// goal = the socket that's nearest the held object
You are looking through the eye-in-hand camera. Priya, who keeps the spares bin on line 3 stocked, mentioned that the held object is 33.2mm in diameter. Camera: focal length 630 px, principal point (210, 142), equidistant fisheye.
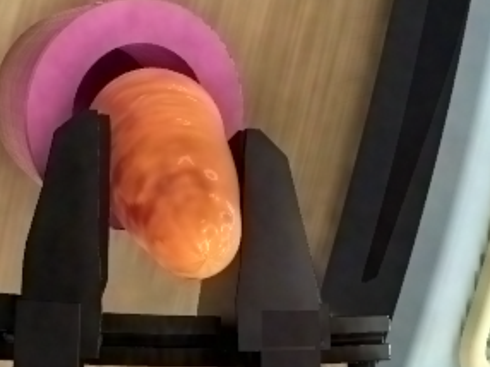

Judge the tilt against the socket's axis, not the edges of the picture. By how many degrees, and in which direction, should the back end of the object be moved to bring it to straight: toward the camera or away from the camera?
9°, away from the camera
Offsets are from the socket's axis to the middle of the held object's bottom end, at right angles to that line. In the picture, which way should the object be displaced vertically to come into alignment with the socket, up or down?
Up
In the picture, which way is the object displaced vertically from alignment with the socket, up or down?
Down
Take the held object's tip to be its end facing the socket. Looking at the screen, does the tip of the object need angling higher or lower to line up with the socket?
Lower
